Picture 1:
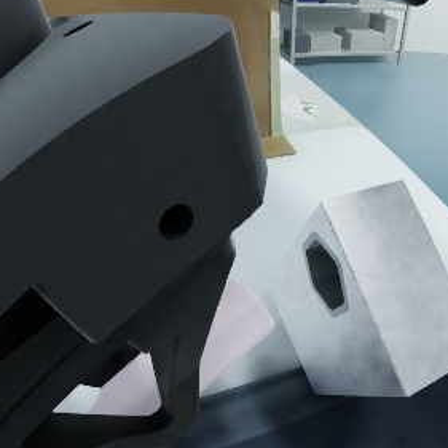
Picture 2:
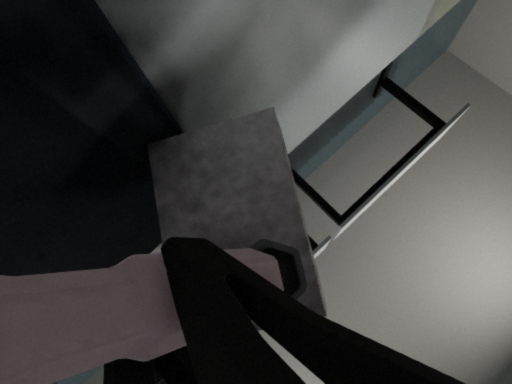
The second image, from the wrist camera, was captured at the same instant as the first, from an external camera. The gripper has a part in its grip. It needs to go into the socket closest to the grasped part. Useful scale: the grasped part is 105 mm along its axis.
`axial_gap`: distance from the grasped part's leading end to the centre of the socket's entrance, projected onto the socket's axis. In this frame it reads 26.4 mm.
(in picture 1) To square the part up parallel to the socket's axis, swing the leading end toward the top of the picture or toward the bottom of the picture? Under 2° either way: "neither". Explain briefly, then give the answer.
Leading end at [254, 303]
50 mm back along its center line: [134, 406]
If it were straight, that would be at [108, 361]
The difference has a component of 51.3 px toward the bottom of the picture
At about 3.32 px/mm, that's 51.3 / 3.32 = 15.5 mm
Its rear end leans asin(15.5 / 50) = 18° that way, so its leading end points toward the top of the picture
=> down

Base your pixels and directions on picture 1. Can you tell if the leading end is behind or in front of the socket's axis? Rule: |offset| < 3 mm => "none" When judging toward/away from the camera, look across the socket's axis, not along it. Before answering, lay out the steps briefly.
Leading end at [254, 303], socket at [324, 275]
Gap along the axis ≈ 26.4 mm
Pushed straight in, it lands at [325, 276]
Its miss has a component of 0.7 px toward the viewer
Scale that way ≈ 1.13 px/mm
Offset = 0.7 / 1.13 = 0.6 mm
=> none

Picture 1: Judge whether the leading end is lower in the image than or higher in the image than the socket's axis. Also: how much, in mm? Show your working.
Leading end at [254, 303], socket at [324, 275]
Gap along the axis ≈ 26.4 mm
Pushed straight in, it lands at [325, 276]
Its miss has a component of 1.2 px toward the bottom of the picture
Scale that way ≈ 2.93 px/mm
Offset = 1.2 / 2.93 = 0.4 mm
=> lower, 0.4 mm

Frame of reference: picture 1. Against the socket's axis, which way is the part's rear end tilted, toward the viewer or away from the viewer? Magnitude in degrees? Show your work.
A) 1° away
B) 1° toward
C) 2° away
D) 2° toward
If it were straight, the part would be seen about 78° from end-on
It's seen about 76° from end-on
Its rear end leans 78 - 76 = 2° toward the viewer, so its leading end points away from the viewer
=> D
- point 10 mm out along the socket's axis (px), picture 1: [298, 285]
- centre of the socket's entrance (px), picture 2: [269, 276]
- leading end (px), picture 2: [256, 280]
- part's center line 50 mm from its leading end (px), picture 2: [150, 303]
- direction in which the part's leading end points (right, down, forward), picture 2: [0.48, 0.11, 0.87]
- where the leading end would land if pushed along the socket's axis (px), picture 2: [268, 277]

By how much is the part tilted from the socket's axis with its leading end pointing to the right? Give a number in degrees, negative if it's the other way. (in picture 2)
18

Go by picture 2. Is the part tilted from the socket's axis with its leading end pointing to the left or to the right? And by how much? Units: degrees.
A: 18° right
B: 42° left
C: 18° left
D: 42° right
A
